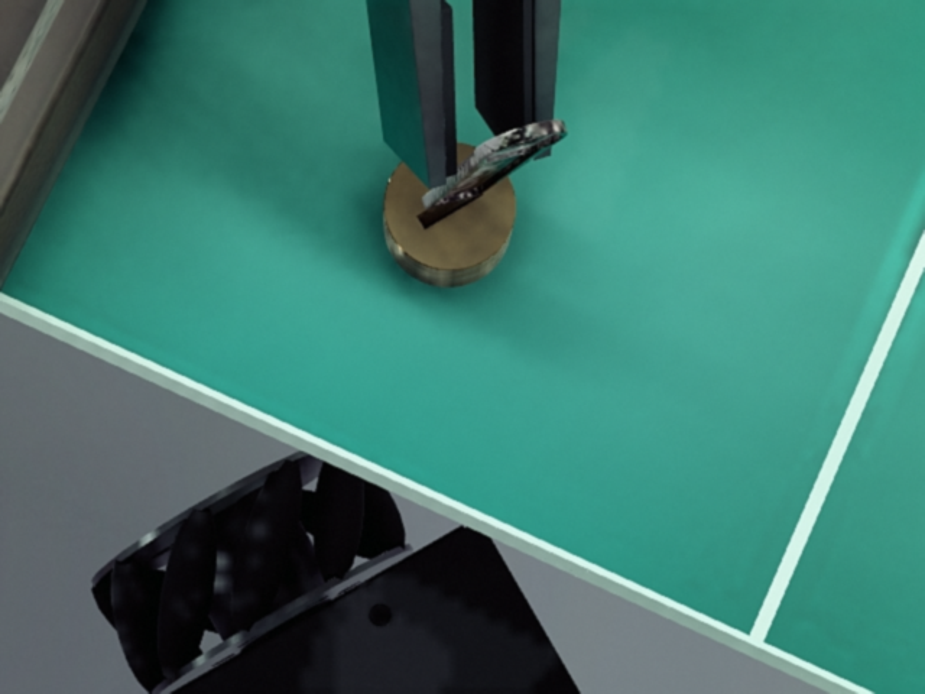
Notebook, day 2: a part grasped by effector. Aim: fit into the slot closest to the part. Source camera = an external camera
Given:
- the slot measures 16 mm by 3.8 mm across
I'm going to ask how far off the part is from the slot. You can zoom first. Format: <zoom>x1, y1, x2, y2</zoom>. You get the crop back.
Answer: <zoom>390, 100, 560, 270</zoom>
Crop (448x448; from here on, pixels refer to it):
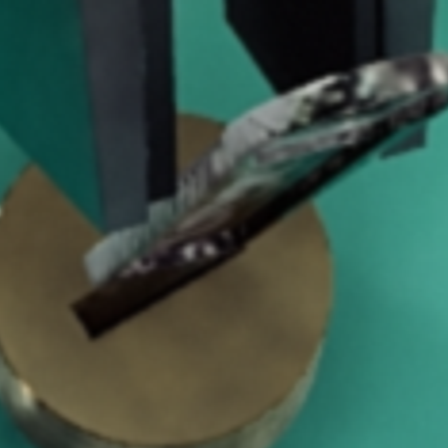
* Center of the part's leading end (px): (164, 251)
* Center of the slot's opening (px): (158, 277)
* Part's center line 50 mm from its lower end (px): (363, 98)
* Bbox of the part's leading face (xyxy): [82, 215, 245, 288]
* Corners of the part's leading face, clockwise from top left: (82, 255), (234, 215), (245, 247), (93, 288)
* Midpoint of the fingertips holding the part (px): (201, 116)
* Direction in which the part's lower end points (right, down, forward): [-0.32, 0.18, 0.93]
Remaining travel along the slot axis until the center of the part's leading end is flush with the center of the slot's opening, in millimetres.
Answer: Hard to tell from nearly end-on: probably 0 to 38 mm. A look from the side would help.
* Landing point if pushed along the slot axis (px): (161, 272)
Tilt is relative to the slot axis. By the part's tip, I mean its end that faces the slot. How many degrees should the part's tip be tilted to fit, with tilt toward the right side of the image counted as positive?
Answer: 17°
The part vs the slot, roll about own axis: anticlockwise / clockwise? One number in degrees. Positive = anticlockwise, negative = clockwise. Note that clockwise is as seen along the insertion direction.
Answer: -13
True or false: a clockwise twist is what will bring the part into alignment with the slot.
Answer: False
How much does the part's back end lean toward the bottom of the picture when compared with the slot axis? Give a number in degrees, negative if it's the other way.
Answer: -1
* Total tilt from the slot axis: 17°
